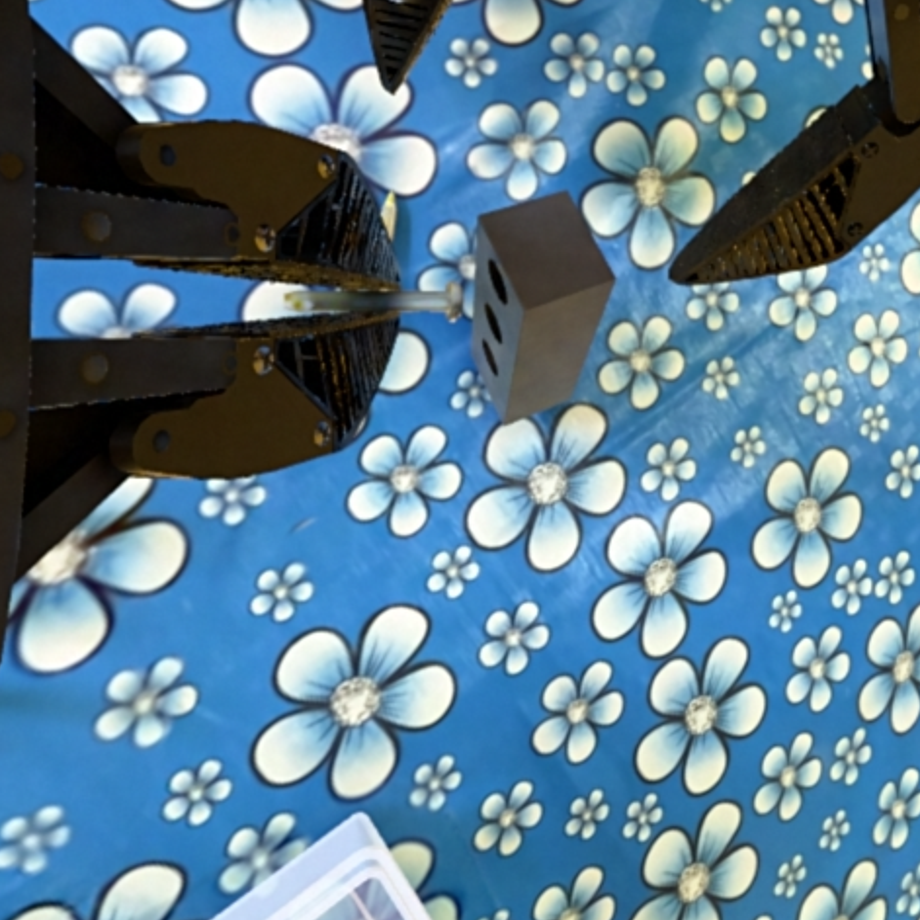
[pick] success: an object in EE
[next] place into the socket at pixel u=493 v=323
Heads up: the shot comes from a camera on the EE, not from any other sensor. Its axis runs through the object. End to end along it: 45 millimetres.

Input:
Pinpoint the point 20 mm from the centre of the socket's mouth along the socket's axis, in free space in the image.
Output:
(425, 347)

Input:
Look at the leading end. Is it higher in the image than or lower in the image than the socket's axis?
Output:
higher

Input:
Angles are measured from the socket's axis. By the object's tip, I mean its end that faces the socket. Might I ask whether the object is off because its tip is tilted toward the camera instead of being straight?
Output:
No

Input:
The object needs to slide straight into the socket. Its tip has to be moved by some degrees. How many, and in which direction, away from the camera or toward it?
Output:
7 degrees, toward the camera.

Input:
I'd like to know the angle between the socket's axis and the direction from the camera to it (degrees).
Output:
78°

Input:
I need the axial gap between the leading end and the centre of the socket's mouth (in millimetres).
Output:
6.3 mm

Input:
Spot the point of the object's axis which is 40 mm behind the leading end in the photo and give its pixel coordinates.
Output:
(305, 301)

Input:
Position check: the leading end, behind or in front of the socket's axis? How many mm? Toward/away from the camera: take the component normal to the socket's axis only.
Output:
Hard to tell from this view: somewhere between 3.0 mm in front and 9.0 mm behind. A closer look or another angle would help.

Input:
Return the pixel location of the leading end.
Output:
(461, 300)

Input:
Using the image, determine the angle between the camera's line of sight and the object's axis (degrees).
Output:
74°

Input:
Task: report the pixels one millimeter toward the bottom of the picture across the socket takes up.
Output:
3.4

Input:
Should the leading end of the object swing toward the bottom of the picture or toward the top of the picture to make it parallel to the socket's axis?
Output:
up

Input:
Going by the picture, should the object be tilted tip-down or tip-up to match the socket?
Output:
tip-up

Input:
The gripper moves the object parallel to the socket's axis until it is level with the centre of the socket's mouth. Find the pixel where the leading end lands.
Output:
(482, 293)

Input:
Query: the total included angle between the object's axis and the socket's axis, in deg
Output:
19°
